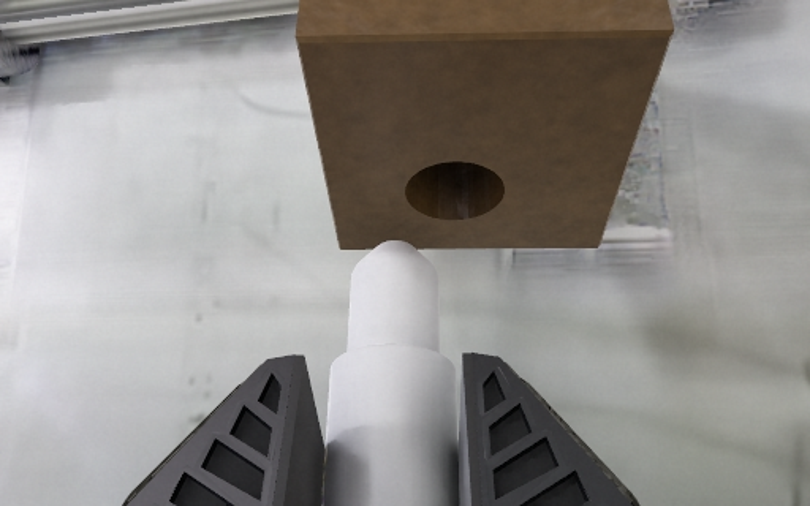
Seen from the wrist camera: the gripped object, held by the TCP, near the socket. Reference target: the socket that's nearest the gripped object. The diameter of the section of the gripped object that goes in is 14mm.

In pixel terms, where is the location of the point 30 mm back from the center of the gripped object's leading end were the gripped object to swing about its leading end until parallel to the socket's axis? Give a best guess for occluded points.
(391, 428)
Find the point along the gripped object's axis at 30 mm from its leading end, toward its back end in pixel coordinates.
(392, 427)
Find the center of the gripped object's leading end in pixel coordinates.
(395, 249)
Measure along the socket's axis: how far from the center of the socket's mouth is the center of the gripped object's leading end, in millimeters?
8.2 mm
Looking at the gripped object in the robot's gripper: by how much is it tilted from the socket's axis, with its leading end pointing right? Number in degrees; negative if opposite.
0
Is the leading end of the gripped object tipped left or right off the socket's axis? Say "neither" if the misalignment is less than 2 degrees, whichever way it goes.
neither
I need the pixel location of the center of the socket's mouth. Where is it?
(454, 192)
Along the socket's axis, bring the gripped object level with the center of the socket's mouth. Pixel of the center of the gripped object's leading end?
(396, 208)
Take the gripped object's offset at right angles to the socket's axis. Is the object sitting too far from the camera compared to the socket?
Yes
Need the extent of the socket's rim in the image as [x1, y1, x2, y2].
[405, 161, 504, 220]
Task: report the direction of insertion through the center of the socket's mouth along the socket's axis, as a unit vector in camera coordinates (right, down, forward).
[0.01, -0.85, 0.52]
